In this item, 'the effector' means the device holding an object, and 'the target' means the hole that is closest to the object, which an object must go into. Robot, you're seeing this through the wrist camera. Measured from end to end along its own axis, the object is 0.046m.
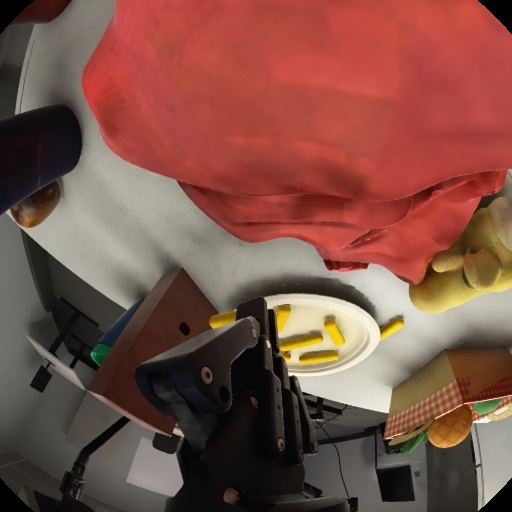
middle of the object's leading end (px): [212, 323]
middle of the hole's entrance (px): [184, 328]
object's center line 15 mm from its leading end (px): [227, 320]
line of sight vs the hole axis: 45°
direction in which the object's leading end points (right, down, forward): [-0.87, 0.31, 0.37]
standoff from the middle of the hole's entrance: 36 mm
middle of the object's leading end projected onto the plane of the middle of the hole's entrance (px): [181, 328]
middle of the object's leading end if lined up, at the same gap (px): [215, 323]

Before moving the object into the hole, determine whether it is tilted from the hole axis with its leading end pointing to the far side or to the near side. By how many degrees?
near side, 2°

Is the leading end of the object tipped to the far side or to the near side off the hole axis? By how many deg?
near side, 2°

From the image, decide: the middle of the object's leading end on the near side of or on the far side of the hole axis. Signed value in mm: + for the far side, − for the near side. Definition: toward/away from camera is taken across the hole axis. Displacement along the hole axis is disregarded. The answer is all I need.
-5

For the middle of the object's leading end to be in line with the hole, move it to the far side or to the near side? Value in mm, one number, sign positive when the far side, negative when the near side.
5
